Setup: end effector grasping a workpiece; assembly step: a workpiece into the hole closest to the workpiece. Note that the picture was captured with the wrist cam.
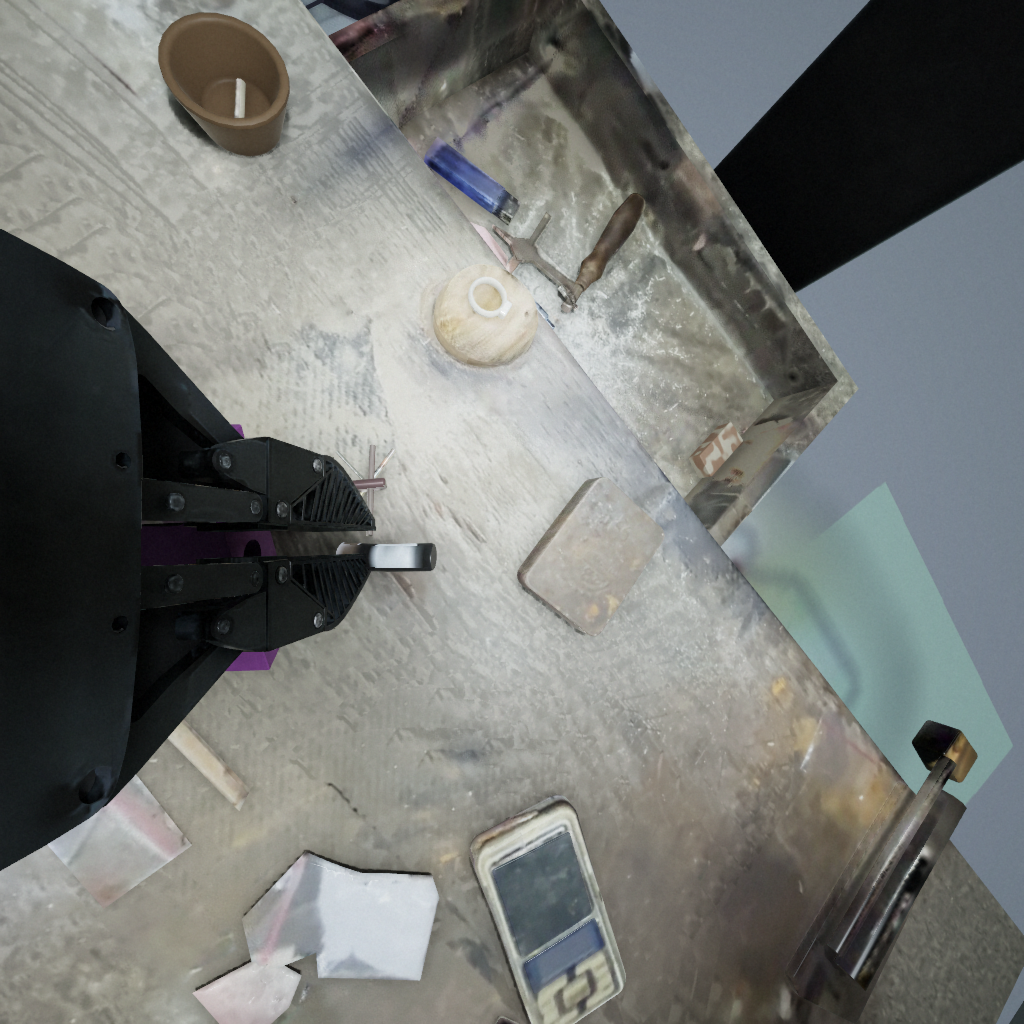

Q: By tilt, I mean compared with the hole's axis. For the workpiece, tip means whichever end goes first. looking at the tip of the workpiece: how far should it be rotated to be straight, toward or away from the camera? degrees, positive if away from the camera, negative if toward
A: -15°
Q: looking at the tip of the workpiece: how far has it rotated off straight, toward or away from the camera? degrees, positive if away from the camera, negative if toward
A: +15°
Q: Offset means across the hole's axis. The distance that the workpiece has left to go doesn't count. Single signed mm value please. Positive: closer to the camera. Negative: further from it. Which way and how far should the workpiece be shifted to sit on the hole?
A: 6.0
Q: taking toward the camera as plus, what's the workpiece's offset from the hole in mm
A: -6.0 mm
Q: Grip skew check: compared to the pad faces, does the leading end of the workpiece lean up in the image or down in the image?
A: Up
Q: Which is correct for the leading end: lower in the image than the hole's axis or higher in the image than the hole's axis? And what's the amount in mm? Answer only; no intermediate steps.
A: Lower, 0.2 mm
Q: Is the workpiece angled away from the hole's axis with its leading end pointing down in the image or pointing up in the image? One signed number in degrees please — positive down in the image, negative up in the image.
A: -1
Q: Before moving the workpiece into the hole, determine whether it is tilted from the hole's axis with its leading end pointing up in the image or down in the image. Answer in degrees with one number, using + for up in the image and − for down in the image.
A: 1
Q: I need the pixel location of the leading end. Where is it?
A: [341, 555]
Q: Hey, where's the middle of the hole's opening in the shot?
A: [252, 556]
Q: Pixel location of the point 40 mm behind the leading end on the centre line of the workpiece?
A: [433, 556]
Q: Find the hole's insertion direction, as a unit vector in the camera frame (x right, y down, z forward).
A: [-1.00, 0.00, -0.09]
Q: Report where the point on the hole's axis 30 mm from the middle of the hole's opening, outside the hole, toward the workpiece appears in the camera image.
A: [331, 555]
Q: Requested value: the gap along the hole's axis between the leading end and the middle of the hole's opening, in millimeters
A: 32.3 mm
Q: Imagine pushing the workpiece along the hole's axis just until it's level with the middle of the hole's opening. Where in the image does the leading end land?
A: [259, 556]
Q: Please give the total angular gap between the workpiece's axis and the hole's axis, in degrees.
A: 15°
